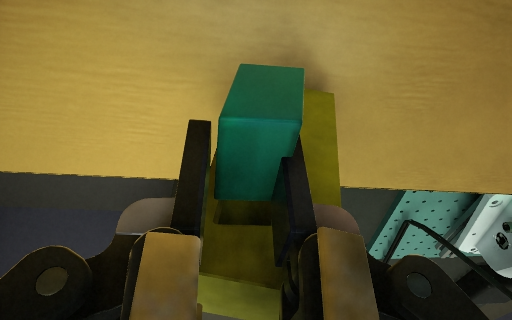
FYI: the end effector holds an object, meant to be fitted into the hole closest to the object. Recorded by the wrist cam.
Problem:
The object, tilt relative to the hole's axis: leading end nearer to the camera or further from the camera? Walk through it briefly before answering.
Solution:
If it were straight, the object would be seen about 42° from end-on
It's seen about 45° from end-on
Its tail end leans 45 - 42 = 3° further from the camera, so its leading end points nearer to the camera
Final answer: Nearer
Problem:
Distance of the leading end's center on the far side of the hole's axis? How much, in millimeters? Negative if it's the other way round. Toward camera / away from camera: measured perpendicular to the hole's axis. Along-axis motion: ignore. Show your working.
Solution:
Leading end at [253, 169], hole at [250, 191]
Gap along the axis ≈ 16.6 mm
Pushed straight in, it lands at [248, 196]
Its miss has a component of 5.2 px nearer to the camera
Scale that way ≈ 1.95 px/mm
Offset = 5.2 / 1.95 = 2.7 mm
Final answer: -2.7
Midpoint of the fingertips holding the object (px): [240, 145]
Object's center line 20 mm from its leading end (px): [259, 125]
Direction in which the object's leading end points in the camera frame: [-0.10, 0.72, 0.69]
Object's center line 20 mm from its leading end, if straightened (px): [259, 127]
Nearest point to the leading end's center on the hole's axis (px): [254, 164]
